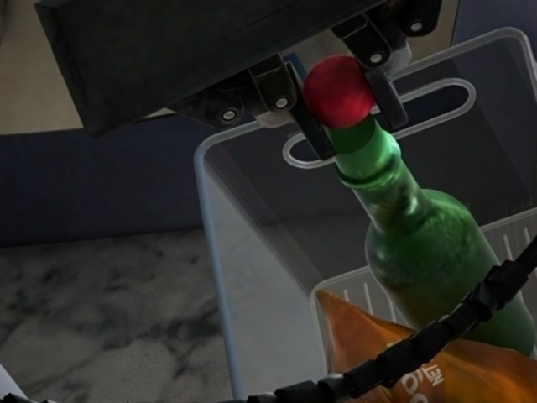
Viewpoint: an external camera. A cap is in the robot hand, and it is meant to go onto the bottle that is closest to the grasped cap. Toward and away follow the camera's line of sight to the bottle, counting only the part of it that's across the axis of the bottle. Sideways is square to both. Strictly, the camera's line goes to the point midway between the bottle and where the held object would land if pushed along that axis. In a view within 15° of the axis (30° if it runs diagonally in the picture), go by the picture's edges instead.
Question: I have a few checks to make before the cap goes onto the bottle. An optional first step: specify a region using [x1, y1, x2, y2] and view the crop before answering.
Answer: [310, 60, 450, 200]
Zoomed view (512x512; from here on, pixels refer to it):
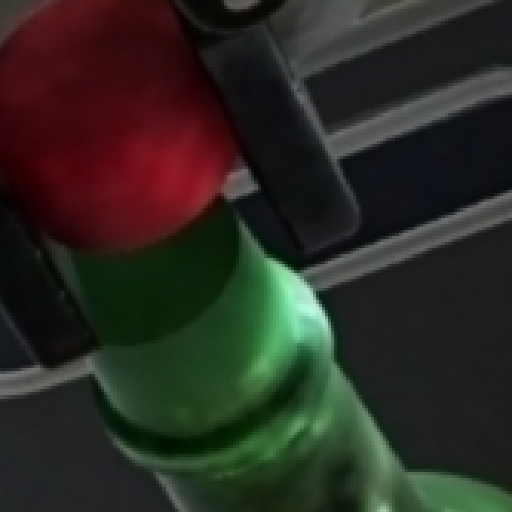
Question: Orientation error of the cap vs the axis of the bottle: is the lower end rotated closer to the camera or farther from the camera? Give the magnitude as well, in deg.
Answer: 0°
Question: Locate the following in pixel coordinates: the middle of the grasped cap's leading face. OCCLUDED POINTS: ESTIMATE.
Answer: [130, 154]
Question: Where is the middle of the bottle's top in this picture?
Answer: [144, 259]
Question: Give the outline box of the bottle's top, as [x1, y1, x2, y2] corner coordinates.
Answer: [49, 173, 240, 345]
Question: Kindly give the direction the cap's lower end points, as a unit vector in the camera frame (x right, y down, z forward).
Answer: [0.37, 0.51, 0.77]
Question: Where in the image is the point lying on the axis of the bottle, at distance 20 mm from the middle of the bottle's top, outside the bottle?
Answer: [75, 152]
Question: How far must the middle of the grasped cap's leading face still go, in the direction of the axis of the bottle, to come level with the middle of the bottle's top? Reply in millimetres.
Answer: 17.2 mm
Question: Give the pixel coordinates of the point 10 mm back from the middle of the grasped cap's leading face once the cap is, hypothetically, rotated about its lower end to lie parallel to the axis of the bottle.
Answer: [95, 99]
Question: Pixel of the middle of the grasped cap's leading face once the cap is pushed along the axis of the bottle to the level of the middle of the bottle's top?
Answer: [188, 245]
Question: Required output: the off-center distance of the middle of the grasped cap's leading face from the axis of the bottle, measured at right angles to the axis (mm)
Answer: 4.9 mm
